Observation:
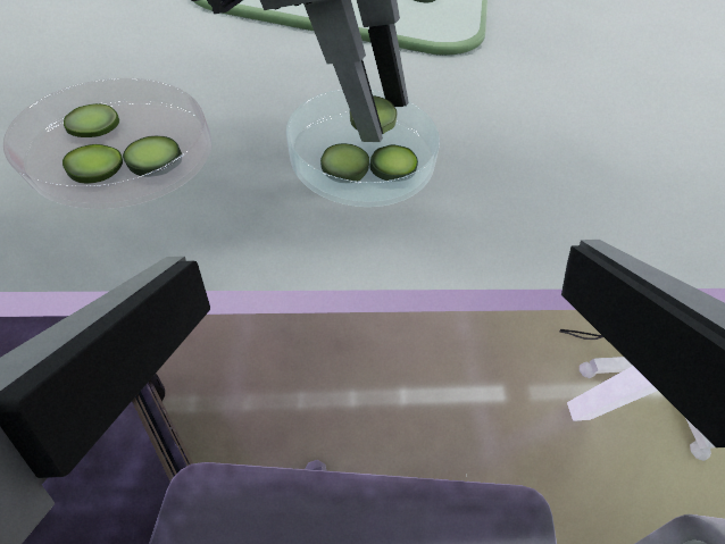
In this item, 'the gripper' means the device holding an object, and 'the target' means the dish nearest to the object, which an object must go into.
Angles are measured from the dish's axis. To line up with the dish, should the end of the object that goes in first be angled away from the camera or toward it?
toward

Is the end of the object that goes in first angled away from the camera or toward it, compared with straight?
away

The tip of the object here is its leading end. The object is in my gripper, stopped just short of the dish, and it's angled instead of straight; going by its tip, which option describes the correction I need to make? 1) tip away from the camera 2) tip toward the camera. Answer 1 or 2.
2

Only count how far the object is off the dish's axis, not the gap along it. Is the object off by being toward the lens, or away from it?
Away from the lens, 10.2 mm.

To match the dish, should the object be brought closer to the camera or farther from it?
Closer

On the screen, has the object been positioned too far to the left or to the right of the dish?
It has been positioned too far to the right.

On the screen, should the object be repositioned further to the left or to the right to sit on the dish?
It should be repositioned further to the left.

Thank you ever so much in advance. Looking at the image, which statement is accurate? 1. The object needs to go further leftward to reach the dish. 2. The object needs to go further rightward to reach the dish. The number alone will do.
1
